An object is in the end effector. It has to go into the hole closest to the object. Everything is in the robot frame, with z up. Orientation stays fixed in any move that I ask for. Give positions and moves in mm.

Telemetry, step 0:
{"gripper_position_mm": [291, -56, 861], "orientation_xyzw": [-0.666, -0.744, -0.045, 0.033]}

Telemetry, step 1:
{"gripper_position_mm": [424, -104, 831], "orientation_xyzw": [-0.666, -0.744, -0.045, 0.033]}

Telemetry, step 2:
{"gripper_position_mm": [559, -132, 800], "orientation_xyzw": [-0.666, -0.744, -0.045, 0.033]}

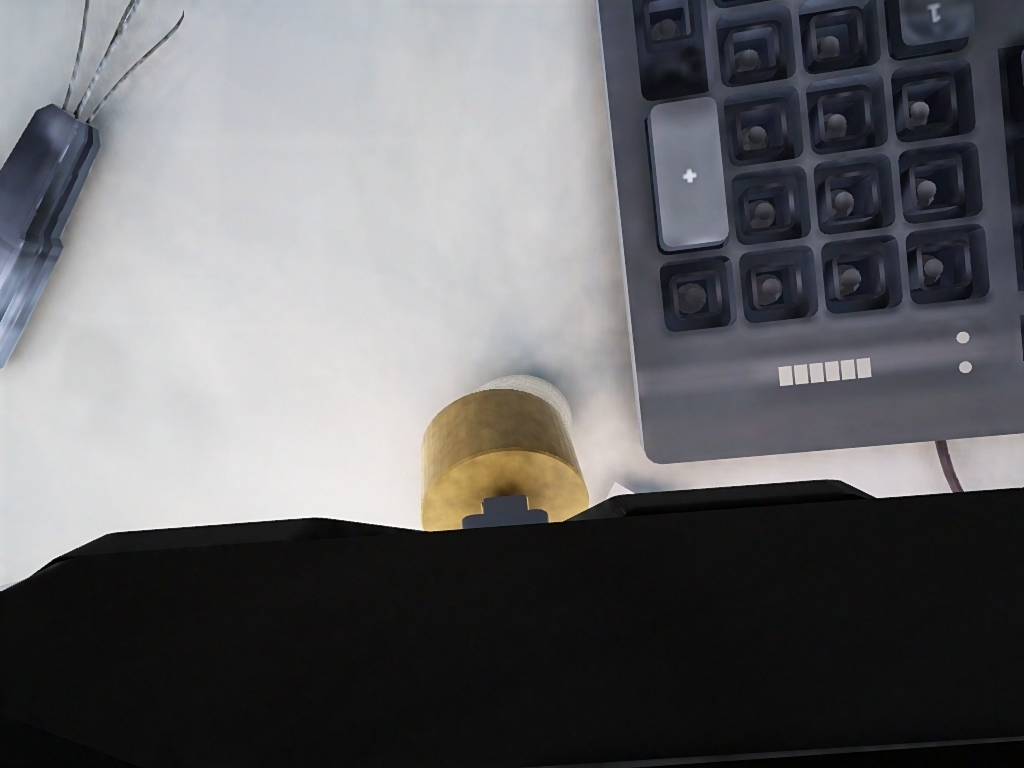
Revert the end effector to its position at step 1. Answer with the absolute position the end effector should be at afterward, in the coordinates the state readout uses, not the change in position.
[424, -104, 831]
